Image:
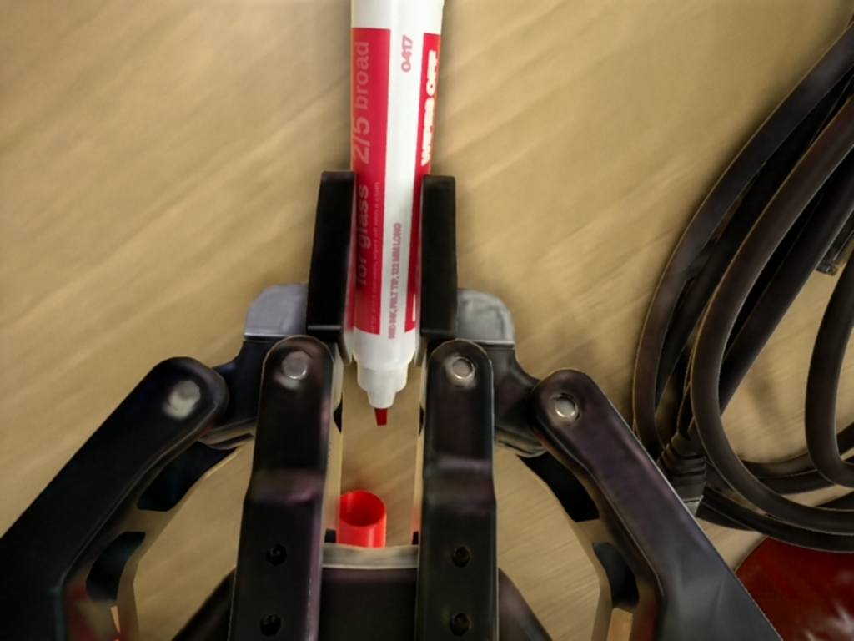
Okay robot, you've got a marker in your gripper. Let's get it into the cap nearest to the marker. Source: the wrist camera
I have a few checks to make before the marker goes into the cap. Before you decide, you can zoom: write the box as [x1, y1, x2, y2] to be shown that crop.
[280, 290, 600, 610]
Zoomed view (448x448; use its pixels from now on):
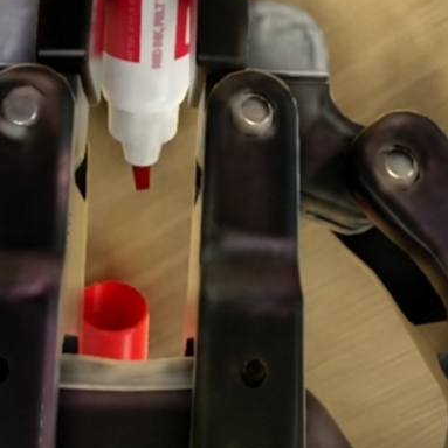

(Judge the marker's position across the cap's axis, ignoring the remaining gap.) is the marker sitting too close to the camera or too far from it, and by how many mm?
too far from the camera, 1.2 mm

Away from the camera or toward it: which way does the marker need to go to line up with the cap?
toward

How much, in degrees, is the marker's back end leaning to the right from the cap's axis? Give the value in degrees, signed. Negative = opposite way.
-4

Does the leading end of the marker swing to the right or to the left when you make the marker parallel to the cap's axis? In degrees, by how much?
left, 4°

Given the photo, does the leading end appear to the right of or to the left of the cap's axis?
right
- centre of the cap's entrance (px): [112, 306]
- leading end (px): [141, 186]
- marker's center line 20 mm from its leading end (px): [144, 97]
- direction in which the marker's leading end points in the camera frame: [-0.07, 0.90, 0.43]
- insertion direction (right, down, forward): [-0.13, 0.90, 0.41]
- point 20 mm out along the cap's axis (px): [119, 230]
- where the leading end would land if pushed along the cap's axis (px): [127, 303]
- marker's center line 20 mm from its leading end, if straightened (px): [151, 97]
